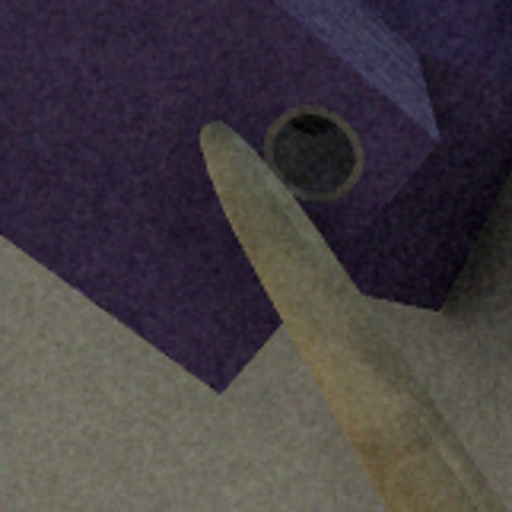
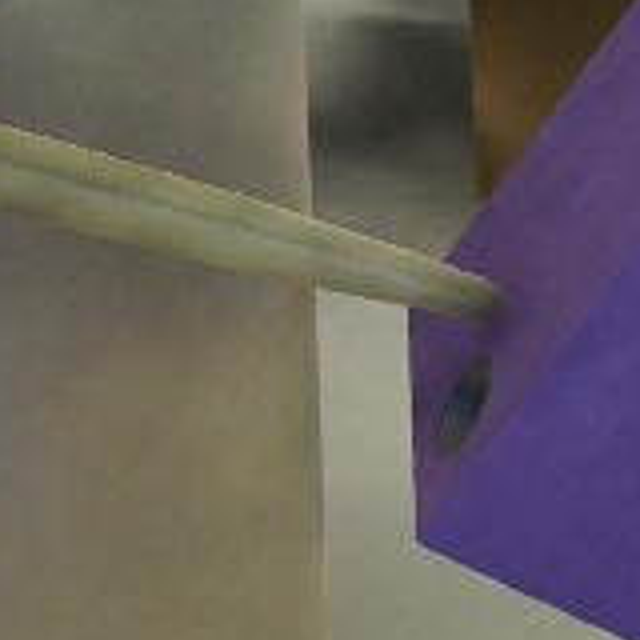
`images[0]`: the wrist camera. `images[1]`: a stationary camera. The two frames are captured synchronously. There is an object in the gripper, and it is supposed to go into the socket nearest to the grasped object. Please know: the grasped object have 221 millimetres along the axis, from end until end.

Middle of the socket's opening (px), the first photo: [314, 154]
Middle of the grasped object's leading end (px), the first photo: [216, 136]
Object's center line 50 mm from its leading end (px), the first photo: [382, 407]
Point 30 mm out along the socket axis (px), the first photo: [318, 261]
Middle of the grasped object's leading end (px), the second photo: [494, 302]
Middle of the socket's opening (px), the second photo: [463, 407]
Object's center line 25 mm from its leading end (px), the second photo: [75, 187]
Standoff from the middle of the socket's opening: 1 mm
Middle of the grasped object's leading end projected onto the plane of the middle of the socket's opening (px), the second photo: [511, 311]
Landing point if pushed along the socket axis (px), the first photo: [216, 132]
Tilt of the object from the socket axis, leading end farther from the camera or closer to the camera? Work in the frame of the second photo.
Closer
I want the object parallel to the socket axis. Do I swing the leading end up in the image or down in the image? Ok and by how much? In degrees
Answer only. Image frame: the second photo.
Down, 11 degrees
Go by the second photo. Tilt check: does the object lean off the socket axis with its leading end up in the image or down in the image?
Up
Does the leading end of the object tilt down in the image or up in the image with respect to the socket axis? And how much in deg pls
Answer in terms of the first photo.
Up, 5 degrees
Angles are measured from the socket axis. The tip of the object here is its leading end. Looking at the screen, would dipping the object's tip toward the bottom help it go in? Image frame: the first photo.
Yes
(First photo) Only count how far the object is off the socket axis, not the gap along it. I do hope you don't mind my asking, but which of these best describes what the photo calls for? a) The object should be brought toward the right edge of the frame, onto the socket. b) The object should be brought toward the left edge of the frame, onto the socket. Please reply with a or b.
a
